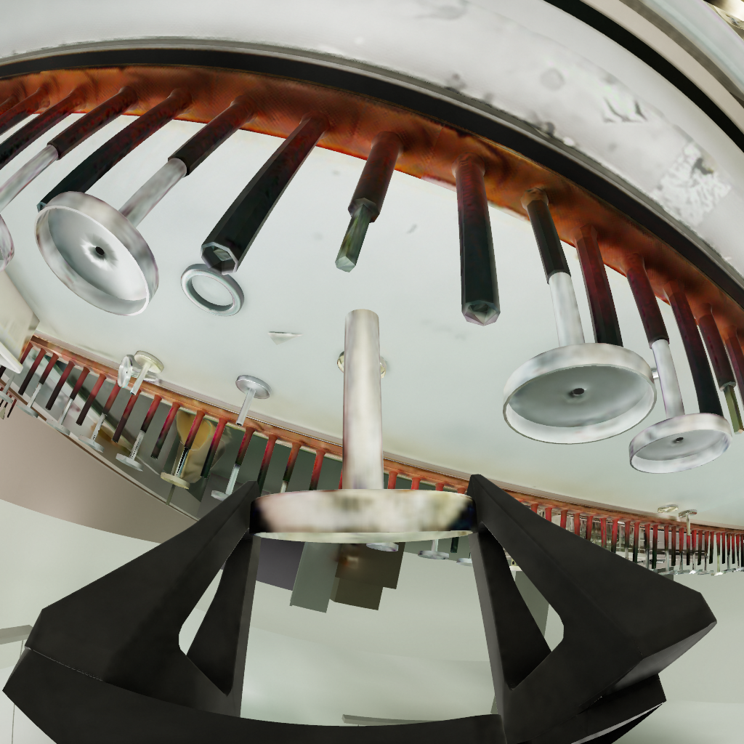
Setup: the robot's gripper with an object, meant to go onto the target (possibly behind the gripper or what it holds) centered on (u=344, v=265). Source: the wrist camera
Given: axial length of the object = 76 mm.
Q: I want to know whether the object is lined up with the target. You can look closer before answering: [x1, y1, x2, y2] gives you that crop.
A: [310, 230, 490, 410]
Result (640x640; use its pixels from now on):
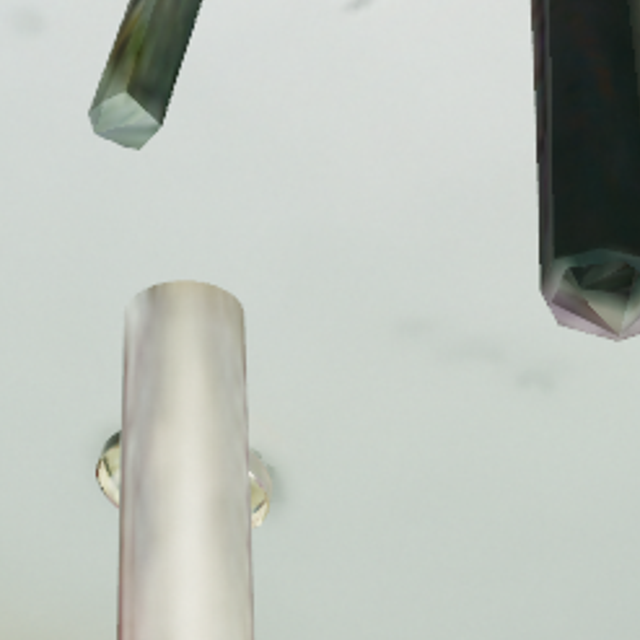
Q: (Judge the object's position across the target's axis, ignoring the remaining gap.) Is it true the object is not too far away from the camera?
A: Yes
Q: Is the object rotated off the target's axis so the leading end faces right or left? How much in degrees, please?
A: Left, 13°
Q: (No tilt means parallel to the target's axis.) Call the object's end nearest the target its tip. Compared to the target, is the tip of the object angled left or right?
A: Left.
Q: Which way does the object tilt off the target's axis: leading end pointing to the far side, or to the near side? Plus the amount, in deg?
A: Near side, 1°
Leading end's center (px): (184, 316)
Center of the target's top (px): (122, 125)
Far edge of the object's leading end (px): (170, 350)
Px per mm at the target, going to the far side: 6.0
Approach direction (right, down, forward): [0.20, -0.83, 0.52]
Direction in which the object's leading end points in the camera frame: [-0.02, -0.88, 0.47]
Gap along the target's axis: 27 mm
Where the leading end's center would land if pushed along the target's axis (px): (236, 139)
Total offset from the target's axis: 14 mm
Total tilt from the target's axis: 13°
